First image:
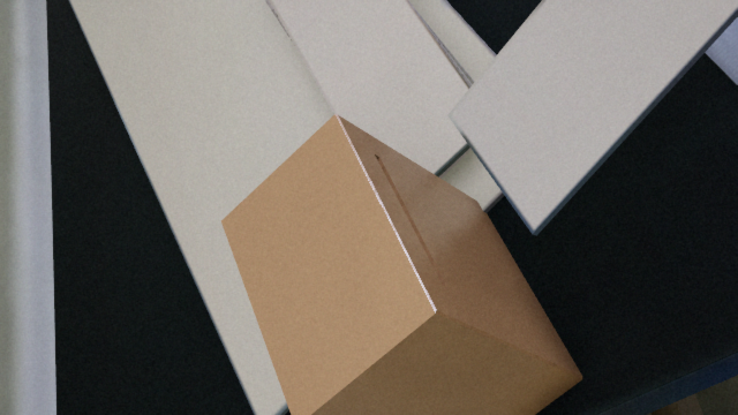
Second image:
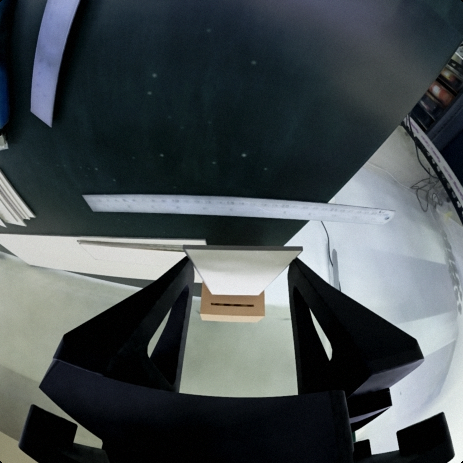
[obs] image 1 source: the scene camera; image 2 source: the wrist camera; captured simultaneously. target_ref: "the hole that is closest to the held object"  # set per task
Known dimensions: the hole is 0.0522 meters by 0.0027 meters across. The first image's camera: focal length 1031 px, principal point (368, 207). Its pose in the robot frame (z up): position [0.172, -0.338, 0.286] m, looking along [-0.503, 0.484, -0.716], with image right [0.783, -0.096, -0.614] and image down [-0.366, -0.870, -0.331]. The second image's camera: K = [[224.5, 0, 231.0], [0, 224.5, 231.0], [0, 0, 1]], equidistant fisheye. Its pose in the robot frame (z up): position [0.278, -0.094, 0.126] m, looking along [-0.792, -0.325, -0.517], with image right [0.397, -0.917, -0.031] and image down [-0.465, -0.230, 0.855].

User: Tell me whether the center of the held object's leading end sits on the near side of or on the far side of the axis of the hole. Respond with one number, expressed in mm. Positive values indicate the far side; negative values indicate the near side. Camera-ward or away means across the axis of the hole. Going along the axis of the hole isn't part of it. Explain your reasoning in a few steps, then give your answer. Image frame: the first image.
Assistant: The first image: leading end at (488, 173), hole at (409, 217)
The second image: leading end at (235, 294), hole at (232, 305)
Let g be the gap along the axis, d the offset away from the first image's camera, and s the offset downward in the first image
s ≈ 5.1 mm
In the first image it looks 25.1 mm out along the axis: 0.96 g + 0.3 d = 25.1
In the second image it looks -1.5 mm across the axis (right is positive): -0.84 d + 0.54 s = -1.5
Solving: g = 24.6 mm, d = 5.1 mm
Answer: 5.1
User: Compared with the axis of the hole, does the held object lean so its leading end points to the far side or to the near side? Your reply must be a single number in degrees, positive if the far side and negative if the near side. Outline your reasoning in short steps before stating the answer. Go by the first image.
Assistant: If it were straight, the held object would be seen about 78° from end-on
It's seen about 74° from end-on
Its tail end leans 78 - 74 = 4° to the near side, so its leading end points to the far side
Answer: 4
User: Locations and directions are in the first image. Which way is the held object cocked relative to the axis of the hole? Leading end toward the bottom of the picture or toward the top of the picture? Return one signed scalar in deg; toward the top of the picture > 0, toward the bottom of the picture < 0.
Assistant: -8
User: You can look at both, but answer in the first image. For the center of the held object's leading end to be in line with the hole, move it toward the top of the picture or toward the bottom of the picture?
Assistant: up
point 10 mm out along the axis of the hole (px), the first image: (435, 195)
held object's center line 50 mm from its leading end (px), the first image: (608, 35)
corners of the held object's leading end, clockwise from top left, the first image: (445, 117), (450, 119), (536, 235), (532, 234)
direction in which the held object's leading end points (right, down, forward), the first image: [-0.59, 0.72, 0.38]
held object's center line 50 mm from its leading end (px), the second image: (236, 287)
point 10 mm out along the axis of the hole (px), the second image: (233, 303)
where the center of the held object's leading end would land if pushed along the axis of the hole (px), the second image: (233, 299)
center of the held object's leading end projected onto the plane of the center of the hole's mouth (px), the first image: (425, 227)
